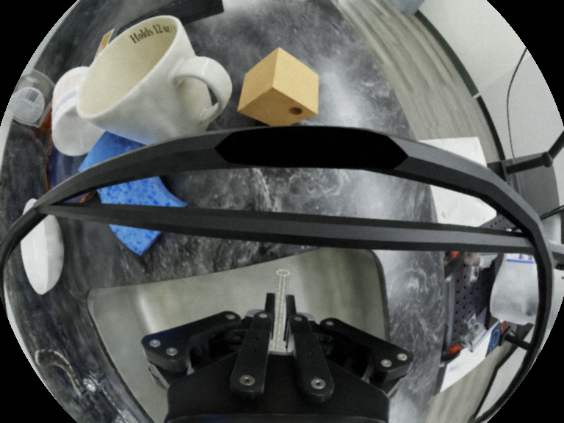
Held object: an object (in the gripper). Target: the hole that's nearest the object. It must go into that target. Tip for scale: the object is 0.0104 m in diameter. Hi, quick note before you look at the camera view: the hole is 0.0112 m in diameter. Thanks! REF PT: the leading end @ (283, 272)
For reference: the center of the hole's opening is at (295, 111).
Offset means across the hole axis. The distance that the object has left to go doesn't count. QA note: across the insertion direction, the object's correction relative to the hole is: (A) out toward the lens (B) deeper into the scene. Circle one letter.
A
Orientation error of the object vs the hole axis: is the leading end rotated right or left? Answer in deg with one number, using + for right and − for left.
0
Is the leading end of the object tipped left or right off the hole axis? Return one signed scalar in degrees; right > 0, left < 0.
0
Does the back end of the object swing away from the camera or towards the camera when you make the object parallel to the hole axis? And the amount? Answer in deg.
14 degrees towards
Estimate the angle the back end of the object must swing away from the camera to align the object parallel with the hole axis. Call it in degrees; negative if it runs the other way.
-14
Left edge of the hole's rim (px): (288, 110)
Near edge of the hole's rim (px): (295, 107)
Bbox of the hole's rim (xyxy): [288, 107, 302, 114]
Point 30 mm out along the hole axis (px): (293, 144)
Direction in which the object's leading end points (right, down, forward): [0.08, -0.98, -0.18]
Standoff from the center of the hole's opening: 125 mm
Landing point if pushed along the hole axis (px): (296, 113)
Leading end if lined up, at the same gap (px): (282, 273)
